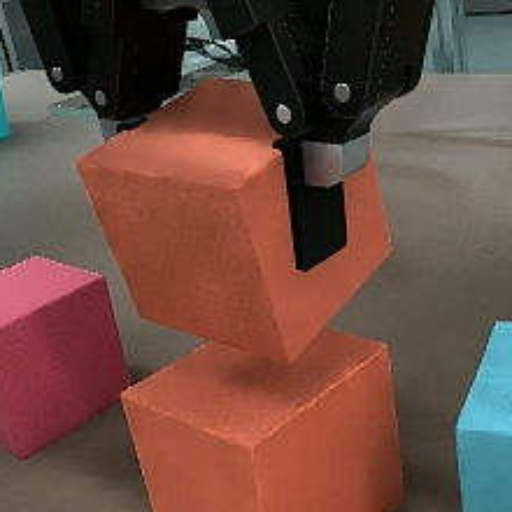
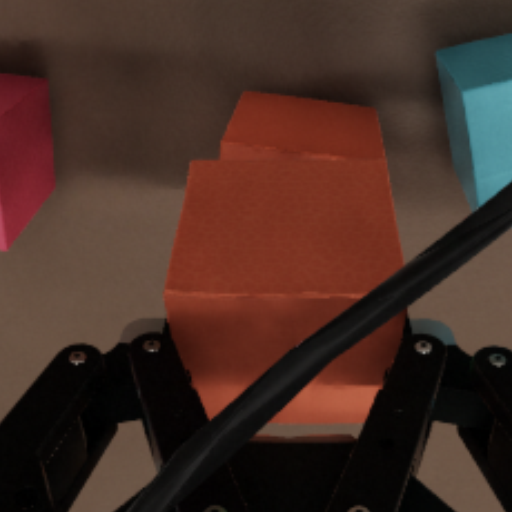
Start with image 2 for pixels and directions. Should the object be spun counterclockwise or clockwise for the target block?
Clockwise

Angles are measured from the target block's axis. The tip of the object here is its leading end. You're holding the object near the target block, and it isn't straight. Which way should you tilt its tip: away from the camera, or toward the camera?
away

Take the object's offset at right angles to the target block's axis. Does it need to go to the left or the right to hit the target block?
right

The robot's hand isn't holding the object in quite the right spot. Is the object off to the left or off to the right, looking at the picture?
It's off to the left.

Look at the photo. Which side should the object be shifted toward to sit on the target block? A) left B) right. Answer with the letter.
B

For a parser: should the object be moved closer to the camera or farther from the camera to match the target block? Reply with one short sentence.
It should be moved farther from the camera.

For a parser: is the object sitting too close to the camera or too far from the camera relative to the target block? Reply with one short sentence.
It is too close to the camera.

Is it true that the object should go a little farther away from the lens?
Yes

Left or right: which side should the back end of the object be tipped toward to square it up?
Left
